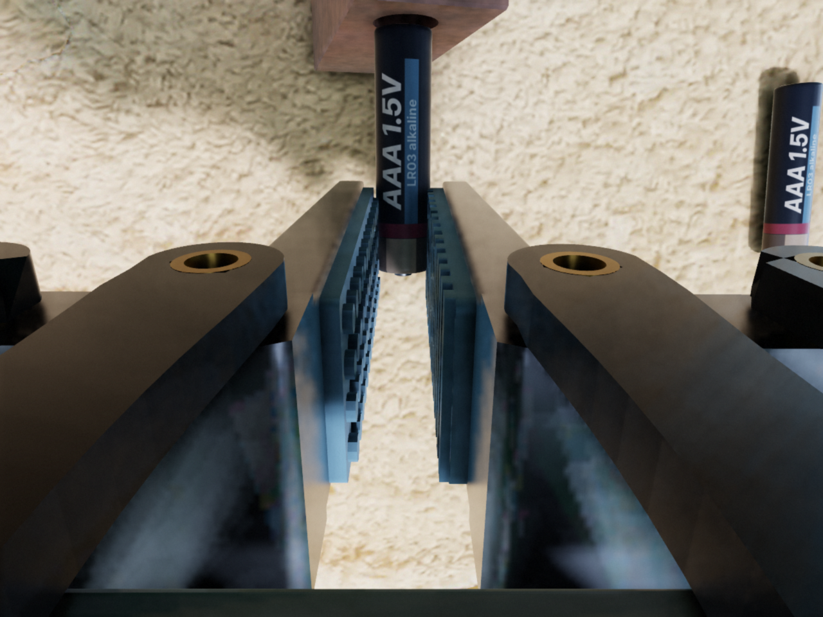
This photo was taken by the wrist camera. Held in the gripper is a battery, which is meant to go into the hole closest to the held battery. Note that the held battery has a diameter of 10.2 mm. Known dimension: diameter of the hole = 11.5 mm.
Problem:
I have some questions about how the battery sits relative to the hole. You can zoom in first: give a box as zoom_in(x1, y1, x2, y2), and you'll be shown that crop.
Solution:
zoom_in(230, 0, 560, 330)
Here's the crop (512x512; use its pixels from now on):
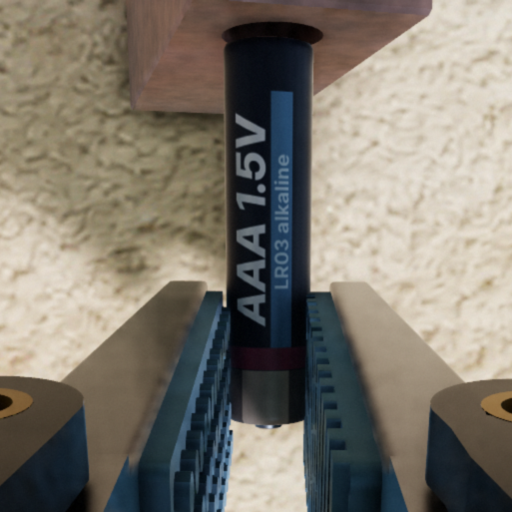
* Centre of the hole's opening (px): (272, 36)
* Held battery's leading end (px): (268, 43)
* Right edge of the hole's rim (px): (323, 36)
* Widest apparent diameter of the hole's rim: 102 px
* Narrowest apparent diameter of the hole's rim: 28 px
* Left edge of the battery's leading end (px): (223, 43)
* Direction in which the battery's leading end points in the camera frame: [0.00, -0.97, -0.26]
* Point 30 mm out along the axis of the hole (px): (275, 305)

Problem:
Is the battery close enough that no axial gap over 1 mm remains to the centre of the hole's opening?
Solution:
Yes
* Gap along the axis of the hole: 0.8 mm
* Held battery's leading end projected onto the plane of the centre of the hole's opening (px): (268, 36)
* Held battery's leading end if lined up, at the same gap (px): (272, 43)

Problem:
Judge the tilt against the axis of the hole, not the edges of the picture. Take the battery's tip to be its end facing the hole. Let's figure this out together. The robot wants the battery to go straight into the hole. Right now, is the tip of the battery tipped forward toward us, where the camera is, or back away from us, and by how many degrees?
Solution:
Forward toward us, 3 degrees.

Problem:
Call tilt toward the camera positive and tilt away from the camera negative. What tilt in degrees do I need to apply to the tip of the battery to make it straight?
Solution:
-3°

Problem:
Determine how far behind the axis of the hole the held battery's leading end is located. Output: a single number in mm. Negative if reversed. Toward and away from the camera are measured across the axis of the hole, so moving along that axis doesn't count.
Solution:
-0.2

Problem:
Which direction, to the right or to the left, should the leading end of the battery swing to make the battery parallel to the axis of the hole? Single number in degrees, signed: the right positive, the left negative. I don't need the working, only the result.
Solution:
-1

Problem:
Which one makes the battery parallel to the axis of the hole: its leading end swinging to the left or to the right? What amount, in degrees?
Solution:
Left, 1°
